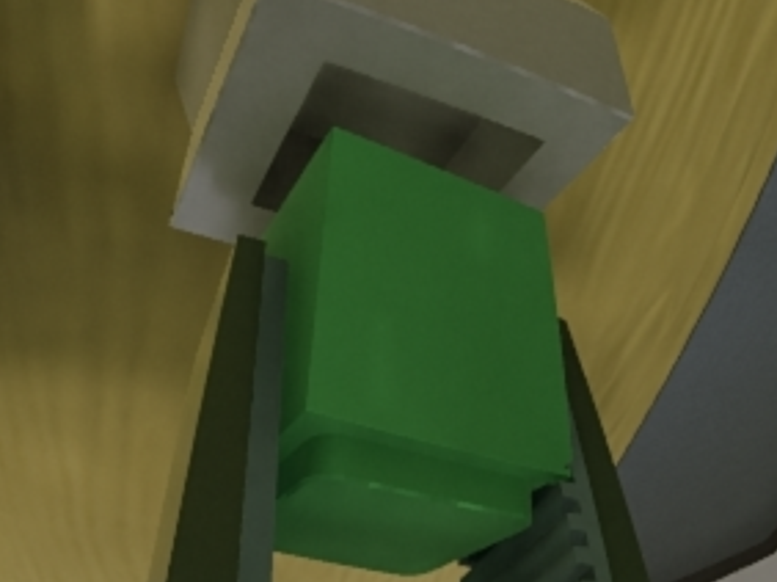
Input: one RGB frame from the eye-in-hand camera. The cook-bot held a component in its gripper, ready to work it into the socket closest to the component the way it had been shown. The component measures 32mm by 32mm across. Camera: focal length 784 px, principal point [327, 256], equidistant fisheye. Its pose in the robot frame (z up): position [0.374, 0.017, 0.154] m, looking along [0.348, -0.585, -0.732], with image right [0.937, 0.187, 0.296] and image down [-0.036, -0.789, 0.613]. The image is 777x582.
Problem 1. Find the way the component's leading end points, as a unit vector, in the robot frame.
[0.31, 0.26, -0.91]
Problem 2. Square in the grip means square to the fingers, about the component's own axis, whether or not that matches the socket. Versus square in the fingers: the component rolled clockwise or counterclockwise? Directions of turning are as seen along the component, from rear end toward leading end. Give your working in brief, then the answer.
Across its leading end, its midline runs from [283, 202] to [481, 273]
Square in the fingers, that would run from [279, 209] to [487, 267]
So it's rolled about 6° clockwise
=> clockwise
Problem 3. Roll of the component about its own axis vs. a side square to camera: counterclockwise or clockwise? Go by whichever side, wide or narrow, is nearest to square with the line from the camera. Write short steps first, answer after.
Across its leading end, its midline runs from [283, 202] to [481, 273]
Square to the camera, that would run from [275, 236] to [499, 243]
So it's rolled about 27° clockwise
=> clockwise
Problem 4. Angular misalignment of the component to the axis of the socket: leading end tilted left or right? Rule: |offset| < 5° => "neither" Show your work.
Leading end at [387, 239]
30 mm back along its center line: [380, 431]
If it were straight, that would be at [377, 439]
The difference has a component of 2.7 px right
At about 8.23 px/mm, that's 2.7 / 8.23 = 0.3 mm
Its rear end leans asin(0.3 / 30) = 1° that way, so its leading end points left
=> neither
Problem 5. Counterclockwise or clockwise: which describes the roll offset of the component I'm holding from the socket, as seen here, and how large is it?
Clockwise, 4°.
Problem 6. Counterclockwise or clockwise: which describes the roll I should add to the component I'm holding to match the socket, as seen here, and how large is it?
Counterclockwise, 4°.
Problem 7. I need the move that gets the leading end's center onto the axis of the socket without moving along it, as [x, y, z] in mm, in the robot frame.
[-0.1, 0.0, 0.0]
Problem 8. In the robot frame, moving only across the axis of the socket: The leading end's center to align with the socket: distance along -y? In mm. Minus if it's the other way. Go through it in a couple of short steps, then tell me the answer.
Move right ≈ -0.1 mm, along [0.91, 0.19, 0.38]
Move to the far side ≈ 0.0 mm, along [0.30, -0.92, -0.25]
y: -0.1 × 0.19 + 0.0 × -0.92 = 0.0 mm
=> 0.0
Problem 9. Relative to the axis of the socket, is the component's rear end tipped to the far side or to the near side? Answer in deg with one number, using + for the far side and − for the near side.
-4
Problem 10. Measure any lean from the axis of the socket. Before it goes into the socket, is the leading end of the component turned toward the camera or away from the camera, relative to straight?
away
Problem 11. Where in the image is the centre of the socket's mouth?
[389, 173]
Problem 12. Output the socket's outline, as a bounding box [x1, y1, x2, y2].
[250, 60, 545, 259]
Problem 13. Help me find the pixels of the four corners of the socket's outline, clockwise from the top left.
[324, 60], [545, 141], [437, 259], [250, 204]
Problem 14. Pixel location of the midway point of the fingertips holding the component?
[378, 347]
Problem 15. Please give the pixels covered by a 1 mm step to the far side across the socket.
4.3
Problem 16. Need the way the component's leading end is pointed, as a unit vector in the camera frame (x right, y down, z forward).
[0.07, -0.78, 0.62]
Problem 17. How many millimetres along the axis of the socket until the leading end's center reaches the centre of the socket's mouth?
12.2 mm
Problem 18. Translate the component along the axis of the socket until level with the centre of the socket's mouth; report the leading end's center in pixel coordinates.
[389, 173]
